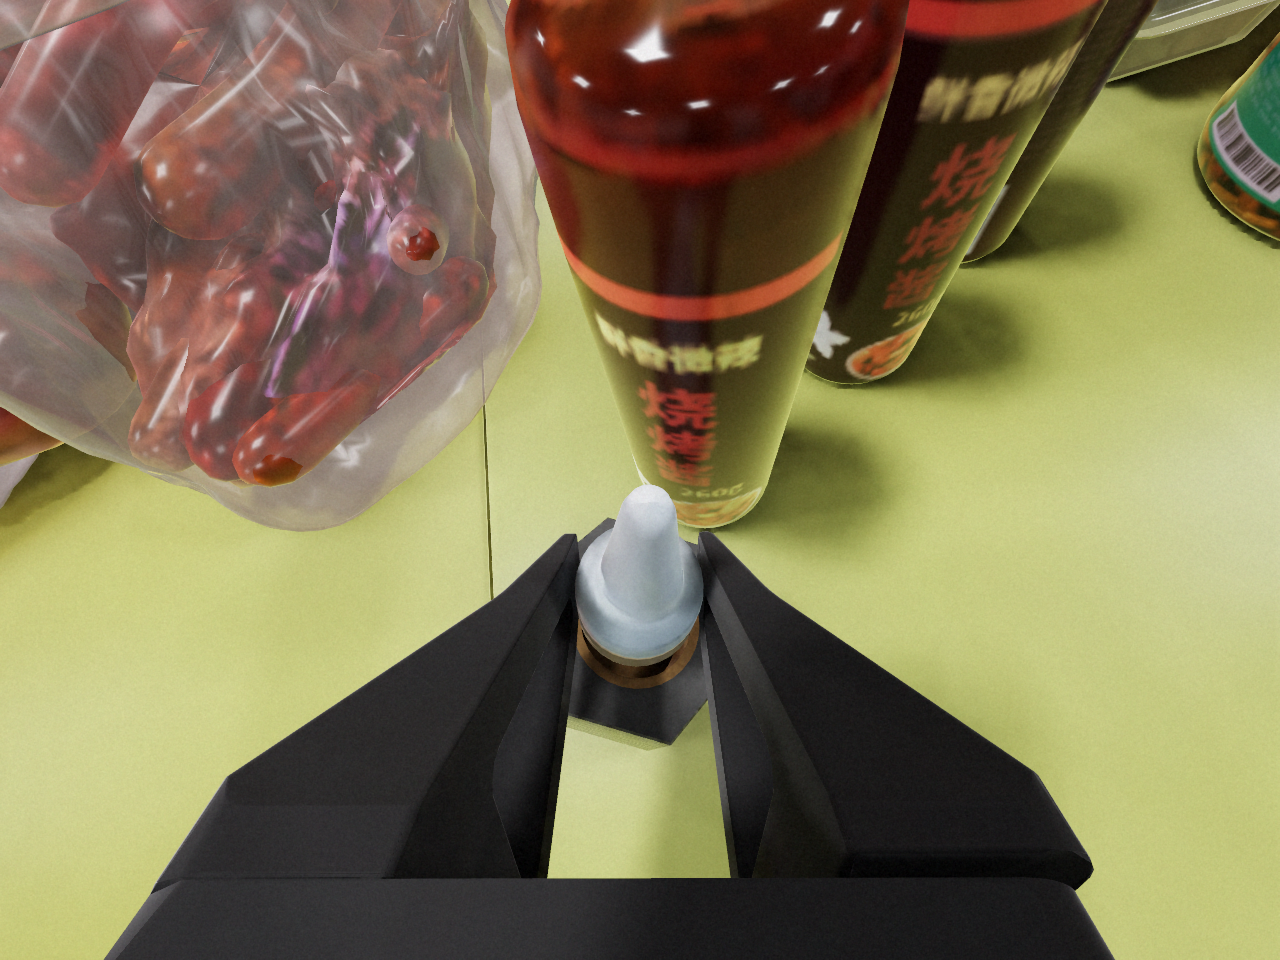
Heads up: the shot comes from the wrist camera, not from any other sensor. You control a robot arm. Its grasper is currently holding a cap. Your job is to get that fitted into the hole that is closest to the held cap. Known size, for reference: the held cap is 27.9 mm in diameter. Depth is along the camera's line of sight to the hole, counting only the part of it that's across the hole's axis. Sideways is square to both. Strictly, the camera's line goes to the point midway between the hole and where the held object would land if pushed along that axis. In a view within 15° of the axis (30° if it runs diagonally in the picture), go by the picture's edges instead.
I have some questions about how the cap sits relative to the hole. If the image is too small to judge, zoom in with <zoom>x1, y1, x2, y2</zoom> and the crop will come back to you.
<zoom>510, 450, 810, 750</zoom>
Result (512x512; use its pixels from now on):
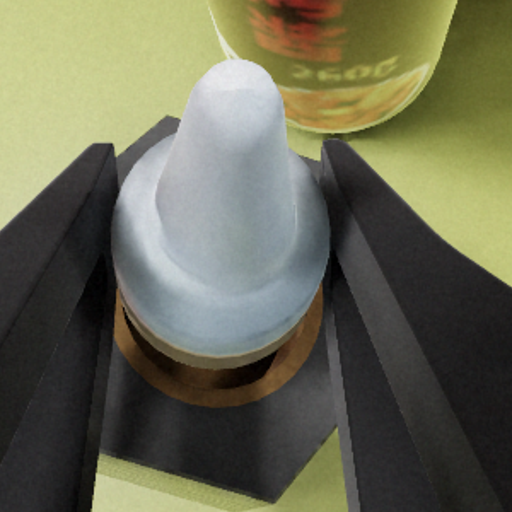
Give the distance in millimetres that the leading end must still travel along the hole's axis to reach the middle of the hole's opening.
10.7 mm
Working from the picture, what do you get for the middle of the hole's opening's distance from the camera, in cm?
13.6 cm
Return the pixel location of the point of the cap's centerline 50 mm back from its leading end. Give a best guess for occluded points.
(236, 132)
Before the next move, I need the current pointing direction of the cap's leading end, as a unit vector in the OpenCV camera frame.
[-0.04, 0.46, 0.89]
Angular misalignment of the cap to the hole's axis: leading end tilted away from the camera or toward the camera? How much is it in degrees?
away, 6°
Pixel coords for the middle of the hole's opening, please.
(215, 288)
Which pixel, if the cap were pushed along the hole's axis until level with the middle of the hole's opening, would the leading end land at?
(204, 286)
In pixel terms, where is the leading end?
(216, 265)
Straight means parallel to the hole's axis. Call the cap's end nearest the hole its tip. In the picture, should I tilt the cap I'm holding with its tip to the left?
Yes
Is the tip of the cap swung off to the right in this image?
Yes.
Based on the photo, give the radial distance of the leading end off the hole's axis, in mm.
1.8 mm
